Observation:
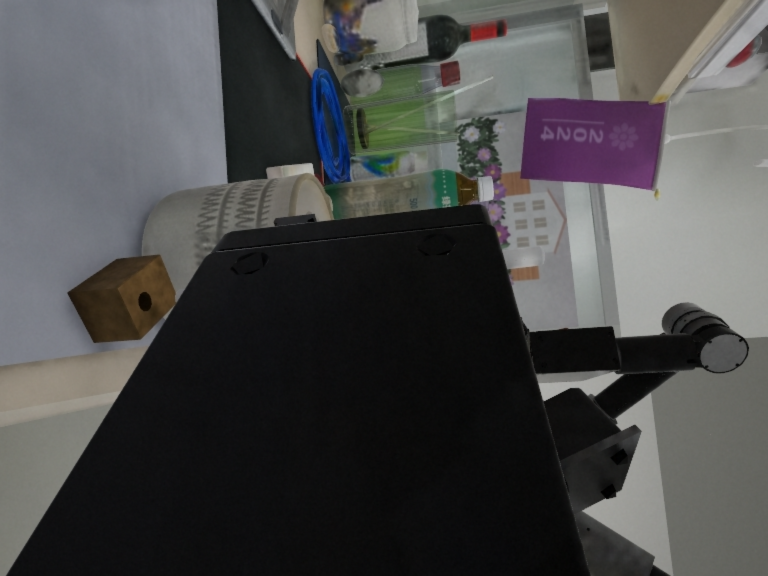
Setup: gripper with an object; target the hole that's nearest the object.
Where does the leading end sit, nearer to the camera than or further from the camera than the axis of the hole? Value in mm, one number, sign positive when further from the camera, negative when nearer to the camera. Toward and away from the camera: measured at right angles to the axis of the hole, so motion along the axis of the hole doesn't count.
2.7
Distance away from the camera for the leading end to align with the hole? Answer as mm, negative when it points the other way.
-2.7
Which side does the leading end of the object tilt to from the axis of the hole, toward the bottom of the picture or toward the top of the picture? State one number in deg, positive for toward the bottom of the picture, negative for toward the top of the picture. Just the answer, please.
2
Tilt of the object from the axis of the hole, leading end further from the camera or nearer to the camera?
Nearer
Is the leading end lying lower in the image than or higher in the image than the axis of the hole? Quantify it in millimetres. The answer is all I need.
0.0 mm
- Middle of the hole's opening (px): [145, 301]
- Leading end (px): [178, 298]
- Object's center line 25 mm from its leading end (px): [233, 292]
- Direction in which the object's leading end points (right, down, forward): [-0.99, 0.11, 0.10]
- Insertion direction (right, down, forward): [-0.99, 0.08, 0.15]
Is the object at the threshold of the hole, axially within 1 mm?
No
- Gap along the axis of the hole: 14.2 mm
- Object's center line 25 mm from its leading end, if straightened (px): [232, 294]
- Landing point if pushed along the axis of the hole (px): [149, 301]
